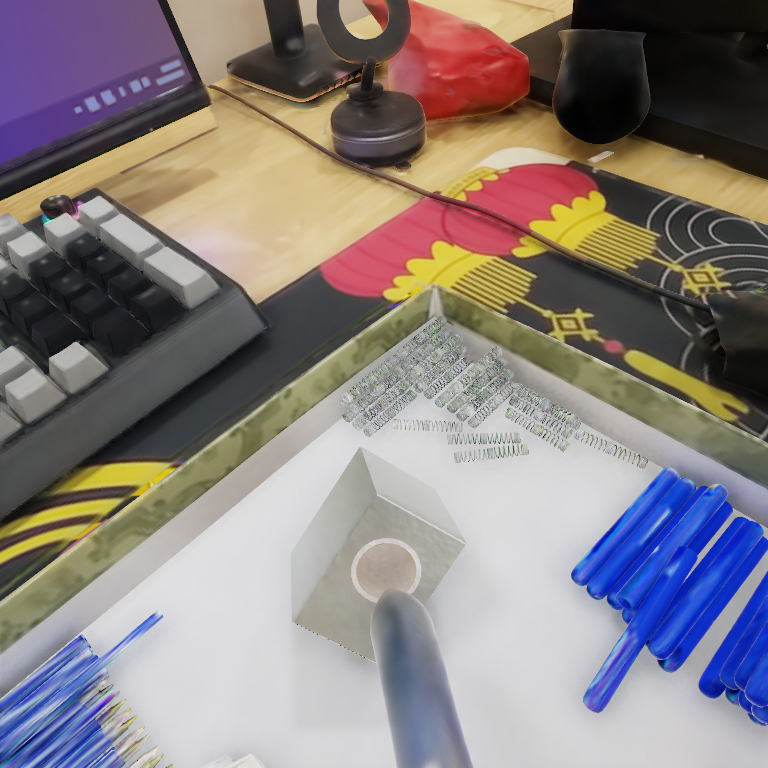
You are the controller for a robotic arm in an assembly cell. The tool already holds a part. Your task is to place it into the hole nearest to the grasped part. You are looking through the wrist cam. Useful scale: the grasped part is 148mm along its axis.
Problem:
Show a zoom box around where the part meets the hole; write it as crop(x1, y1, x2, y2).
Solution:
crop(250, 390, 600, 740)
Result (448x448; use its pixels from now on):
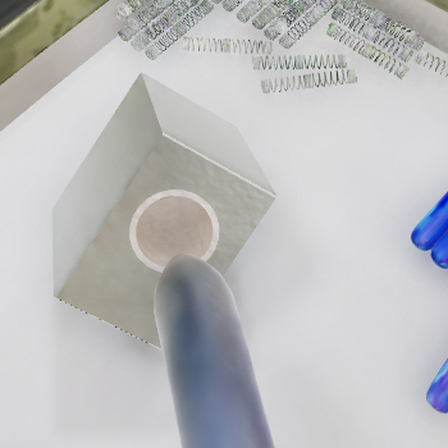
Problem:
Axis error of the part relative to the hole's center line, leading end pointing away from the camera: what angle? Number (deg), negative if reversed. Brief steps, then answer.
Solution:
If it were straight, the part would be seen about 32° from end-on
It's seen about 31° from end-on
Its tail end leans 32 - 31 = 1° closer to the camera, so its leading end points farther from the camera
Final answer: +1
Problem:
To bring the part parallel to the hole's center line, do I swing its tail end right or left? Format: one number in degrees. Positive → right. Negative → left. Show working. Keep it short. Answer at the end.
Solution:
Leading end at x=184, y=269
30 mm back along its center line: x=211, y=377
If it were straight, that would be at x=217, y=379
The difference has a component of 4.4 px left
At about 7.05 px/mm, that's 4.4 / 7.05 = 0.6 mm
Its tail end leans asin(0.6 / 30) = 1° that way, so its leading end points right
Final answer: +1
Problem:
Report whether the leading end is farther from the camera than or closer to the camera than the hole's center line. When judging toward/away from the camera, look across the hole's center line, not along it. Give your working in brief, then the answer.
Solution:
Leading end at x=184, y=269, hole at x=174, y=232
Gap along the axis ≈ 22.5 mm
Pushed straight in, it lands at x=166, y=209
Its miss has a component of 24.0 px closer to the camera
Scale that way ≈ 4.5 px/mm
Offset = 24.0 / 4.5 = 5.3 mm
Final answer: closer
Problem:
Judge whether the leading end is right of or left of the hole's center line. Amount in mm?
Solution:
0.2 mm left
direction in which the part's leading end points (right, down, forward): [-0.12, -0.21, 0.97]
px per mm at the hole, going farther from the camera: 4.5
